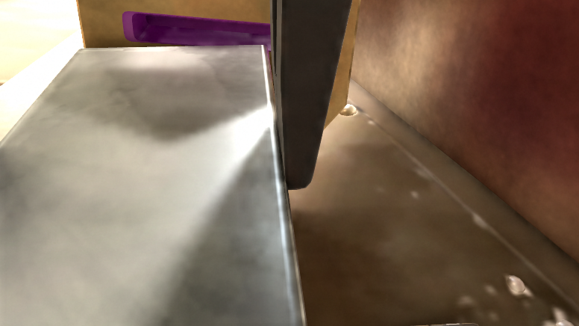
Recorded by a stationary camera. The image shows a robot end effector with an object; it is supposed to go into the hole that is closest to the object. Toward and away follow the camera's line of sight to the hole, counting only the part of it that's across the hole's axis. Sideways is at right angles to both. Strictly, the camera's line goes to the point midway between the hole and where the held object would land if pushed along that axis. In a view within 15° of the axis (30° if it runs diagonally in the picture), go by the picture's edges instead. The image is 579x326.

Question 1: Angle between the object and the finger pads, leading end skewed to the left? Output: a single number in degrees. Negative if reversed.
0.0

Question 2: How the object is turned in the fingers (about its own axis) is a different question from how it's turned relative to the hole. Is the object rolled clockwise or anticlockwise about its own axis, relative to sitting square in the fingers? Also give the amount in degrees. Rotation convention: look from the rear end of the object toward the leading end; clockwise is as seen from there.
1.3 degrees clockwise

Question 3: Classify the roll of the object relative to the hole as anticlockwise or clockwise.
Anticlockwise

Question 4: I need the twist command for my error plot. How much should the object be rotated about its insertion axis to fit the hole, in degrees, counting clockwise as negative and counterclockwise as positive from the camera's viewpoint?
-4.5°

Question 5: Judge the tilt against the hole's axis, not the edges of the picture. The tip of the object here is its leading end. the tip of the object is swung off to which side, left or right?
left

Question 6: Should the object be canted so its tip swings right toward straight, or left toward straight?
Right

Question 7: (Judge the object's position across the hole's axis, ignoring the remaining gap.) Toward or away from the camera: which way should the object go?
Toward the camera

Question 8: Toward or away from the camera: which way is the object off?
Away from the camera

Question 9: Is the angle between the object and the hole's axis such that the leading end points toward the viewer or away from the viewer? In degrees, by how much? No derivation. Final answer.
2.2 degrees away

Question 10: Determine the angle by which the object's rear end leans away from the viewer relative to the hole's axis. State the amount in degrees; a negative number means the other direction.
-2.2

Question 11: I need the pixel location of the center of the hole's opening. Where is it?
(227, 34)

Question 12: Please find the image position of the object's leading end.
(178, 57)

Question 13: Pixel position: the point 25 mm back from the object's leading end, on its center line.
(161, 112)

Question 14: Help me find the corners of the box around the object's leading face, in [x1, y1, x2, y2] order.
[77, 45, 268, 70]

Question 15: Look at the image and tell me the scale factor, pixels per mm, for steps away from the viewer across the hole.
4.1

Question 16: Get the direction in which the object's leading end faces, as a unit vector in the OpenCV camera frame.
[-0.27, -0.48, 0.84]

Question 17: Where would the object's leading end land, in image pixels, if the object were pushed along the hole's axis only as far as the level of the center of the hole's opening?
(183, 47)

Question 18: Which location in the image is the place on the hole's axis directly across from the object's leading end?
(224, 43)
